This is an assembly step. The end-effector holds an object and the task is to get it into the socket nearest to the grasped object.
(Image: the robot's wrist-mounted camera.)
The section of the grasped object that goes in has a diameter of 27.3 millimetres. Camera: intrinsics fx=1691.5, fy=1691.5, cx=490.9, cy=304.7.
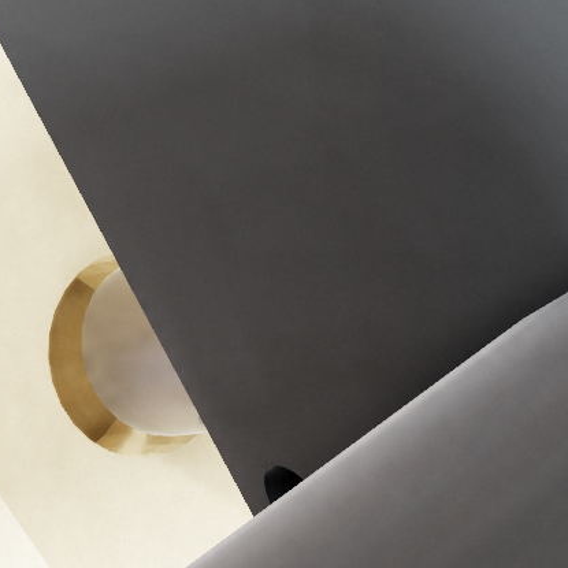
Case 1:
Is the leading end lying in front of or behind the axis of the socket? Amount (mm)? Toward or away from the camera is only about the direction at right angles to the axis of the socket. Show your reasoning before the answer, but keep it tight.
Leading end at (157, 347), socket at (142, 353)
Gap along the axis ≈ 1.5 mm
Pushed straight in, it lands at (151, 348)
Its miss has a component of 9.9 px away from the viewer
Scale that way ≈ 5.84 px/mm
Offset = 9.9 / 5.84 = 1.7 mm
So: 1.7 mm behind
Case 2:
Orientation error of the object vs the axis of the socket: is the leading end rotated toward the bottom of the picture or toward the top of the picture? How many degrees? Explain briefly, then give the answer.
Leading end at (157, 347)
10 mm back along its center line: (194, 339)
If it were straight, that would be at (195, 342)
The difference has a component of 3.8 px toward the top of the picture
At about 7.01 px/mm, that's 3.8 / 7.01 = 0.5 mm
Its tail end leans asin(0.5 / 10) = 3° that way, so its leading end points toward the bottom of the picture
So: 3° down
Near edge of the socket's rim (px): (48, 364)
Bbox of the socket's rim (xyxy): [48, 250, 227, 457]
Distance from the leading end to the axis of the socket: 1.8 mm
